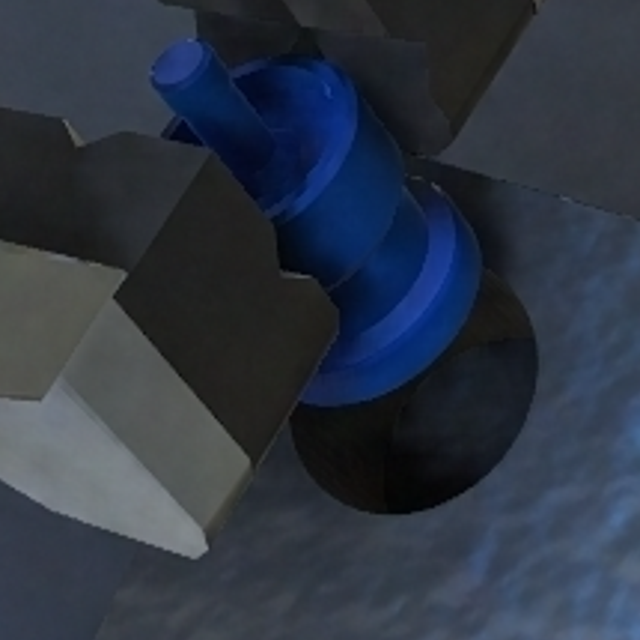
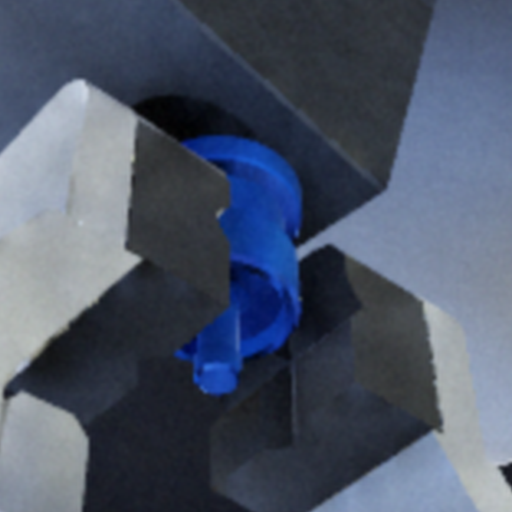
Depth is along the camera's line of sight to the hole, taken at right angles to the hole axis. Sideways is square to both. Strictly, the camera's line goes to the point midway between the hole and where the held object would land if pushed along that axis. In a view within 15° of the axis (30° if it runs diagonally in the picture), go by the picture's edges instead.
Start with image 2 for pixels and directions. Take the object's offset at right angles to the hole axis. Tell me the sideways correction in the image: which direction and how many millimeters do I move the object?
Left, 3.7 mm
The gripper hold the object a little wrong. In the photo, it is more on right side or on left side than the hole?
Right side
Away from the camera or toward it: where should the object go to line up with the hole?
Away from it
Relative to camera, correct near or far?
Far
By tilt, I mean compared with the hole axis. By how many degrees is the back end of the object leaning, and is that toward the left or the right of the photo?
13.6°, toward the right.
